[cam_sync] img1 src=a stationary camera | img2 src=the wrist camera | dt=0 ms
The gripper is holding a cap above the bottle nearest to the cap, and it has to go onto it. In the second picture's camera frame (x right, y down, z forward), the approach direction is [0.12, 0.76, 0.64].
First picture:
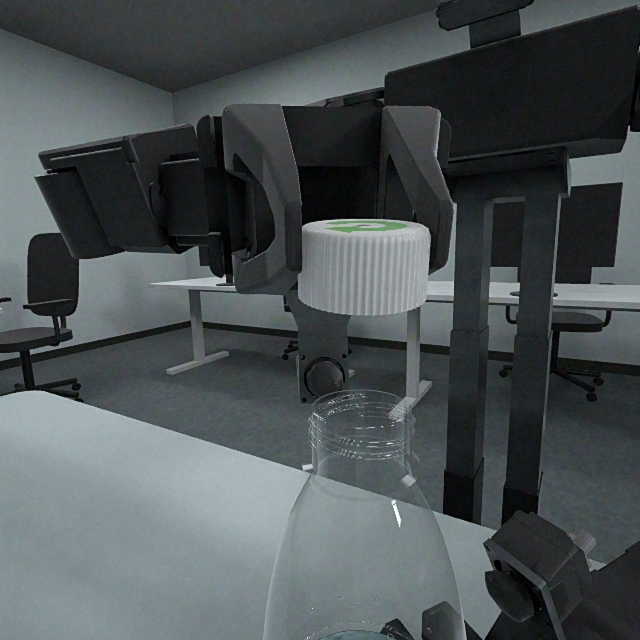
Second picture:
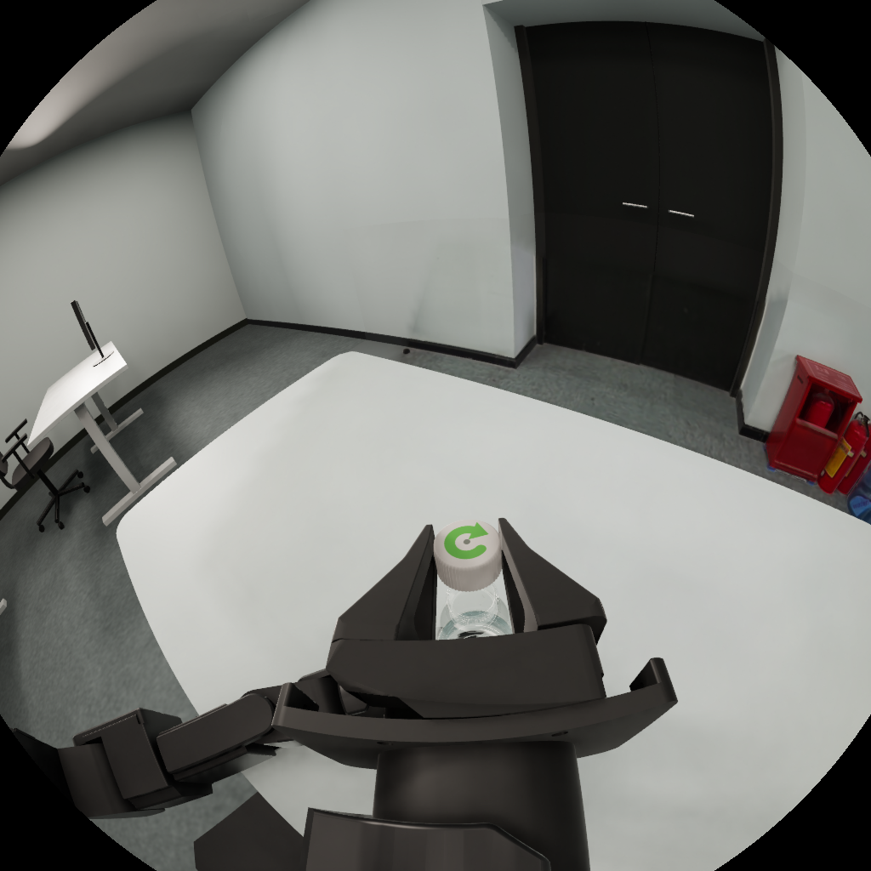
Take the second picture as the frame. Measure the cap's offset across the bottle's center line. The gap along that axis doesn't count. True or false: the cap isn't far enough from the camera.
False

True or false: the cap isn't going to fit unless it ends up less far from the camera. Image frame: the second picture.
True

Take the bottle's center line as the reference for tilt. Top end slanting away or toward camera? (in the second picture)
away

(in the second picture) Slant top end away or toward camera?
toward

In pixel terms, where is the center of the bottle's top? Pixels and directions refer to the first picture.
[360, 406]

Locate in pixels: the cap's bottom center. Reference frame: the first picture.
[361, 294]

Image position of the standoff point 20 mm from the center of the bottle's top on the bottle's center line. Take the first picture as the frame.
[360, 333]

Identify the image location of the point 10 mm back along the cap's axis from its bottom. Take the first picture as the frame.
[362, 254]

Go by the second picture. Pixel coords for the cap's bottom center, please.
[469, 565]

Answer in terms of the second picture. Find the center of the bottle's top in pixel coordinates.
[471, 595]

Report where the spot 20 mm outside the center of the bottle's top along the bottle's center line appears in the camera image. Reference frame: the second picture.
[470, 579]

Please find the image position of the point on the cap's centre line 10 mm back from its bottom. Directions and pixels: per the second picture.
[467, 551]

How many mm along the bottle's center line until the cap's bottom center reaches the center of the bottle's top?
30.5 mm

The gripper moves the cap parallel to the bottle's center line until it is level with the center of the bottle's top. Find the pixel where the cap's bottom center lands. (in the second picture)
[471, 591]

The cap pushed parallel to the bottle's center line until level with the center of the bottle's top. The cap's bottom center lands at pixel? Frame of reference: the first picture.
[362, 409]

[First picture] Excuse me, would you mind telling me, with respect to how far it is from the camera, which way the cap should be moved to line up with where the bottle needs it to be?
Farther from the camera
